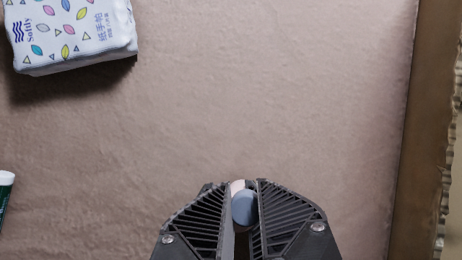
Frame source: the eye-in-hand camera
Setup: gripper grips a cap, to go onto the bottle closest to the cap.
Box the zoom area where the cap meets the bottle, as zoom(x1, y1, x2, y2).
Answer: zoom(190, 140, 290, 240)
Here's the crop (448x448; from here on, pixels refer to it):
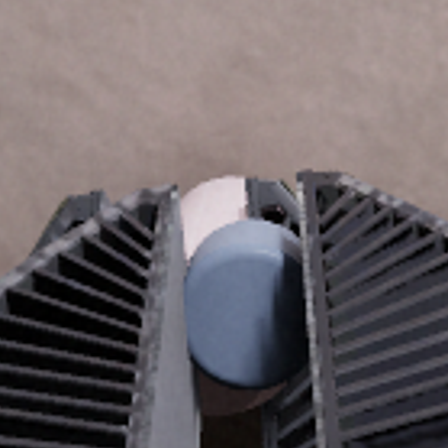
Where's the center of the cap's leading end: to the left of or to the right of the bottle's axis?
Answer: Right
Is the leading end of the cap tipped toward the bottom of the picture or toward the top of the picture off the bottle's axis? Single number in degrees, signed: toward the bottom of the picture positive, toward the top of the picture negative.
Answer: 0
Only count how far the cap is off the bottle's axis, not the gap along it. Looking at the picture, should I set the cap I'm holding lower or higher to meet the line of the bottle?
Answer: lower
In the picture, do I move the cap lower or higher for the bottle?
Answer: Move it lower in the picture.
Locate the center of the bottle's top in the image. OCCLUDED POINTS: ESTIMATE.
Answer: x=216, y=365
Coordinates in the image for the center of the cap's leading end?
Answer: x=252, y=286
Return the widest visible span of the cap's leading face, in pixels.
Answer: 138 px
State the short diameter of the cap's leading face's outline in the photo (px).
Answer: 135 px
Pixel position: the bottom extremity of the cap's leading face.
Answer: x=252, y=354
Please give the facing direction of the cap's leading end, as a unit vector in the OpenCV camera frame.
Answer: [0.07, -0.02, 1.00]
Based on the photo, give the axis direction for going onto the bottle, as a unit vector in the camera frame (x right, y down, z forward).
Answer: [0.06, -0.02, 1.00]
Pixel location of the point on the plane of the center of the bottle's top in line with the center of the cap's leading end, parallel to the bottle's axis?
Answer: x=252, y=284
